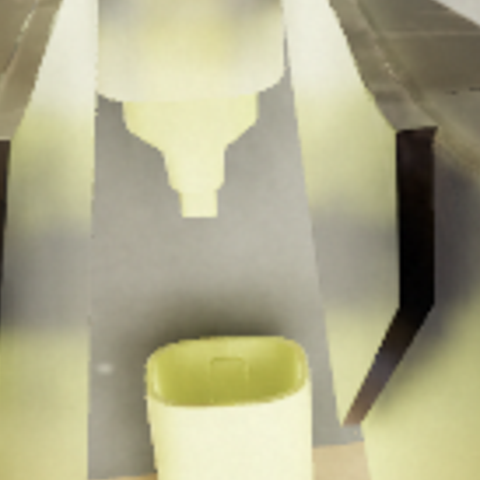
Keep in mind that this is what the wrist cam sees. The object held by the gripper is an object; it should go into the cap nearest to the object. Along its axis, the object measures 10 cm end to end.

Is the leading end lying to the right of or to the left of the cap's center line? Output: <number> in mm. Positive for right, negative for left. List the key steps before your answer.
Leading end at (199, 214), cap at (226, 371)
Gap along the axis ≈ 30.8 mm
Pushed straight in, it lands at (215, 384)
Its miss has a component of 11.8 px left
Scale that way ≈ 6.97 px/mm
Offset = 11.8 / 6.97 = 1.7 mm
Answer: -1.7

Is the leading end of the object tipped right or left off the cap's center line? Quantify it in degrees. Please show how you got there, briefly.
Leading end at (199, 214)
20 mm back along its center line: (189, 87)
If it were straight, that would be at (187, 83)
The difference has a component of 1.4 px right
At about 8.08 px/mm, that's 1.4 / 8.08 = 0.2 mm
Its rear end leans asin(0.2 / 20) = 1° that way, so its leading end points left
Answer: 1 degree left

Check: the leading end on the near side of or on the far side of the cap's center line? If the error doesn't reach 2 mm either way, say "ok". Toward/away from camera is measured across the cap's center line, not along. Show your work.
Leading end at (199, 214), cap at (226, 371)
Gap along the axis ≈ 30.8 mm
Pushed straight in, it lands at (215, 384)
Its miss has a component of 12.8 px to the near side
Scale that way ≈ 4.49 px/mm
Offset = 12.8 / 4.49 = 2.9 mm
Answer: near side

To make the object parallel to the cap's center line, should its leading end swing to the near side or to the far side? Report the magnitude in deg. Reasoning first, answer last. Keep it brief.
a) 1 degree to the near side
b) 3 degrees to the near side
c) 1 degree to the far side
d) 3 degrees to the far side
If it were straight, the object would be seen about 55° from end-on
It's seen about 52° from end-on
Its rear end leans 55 - 52 = 3° to the near side, so its leading end points to the far side
Answer: b

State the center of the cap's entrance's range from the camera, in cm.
19.7 cm
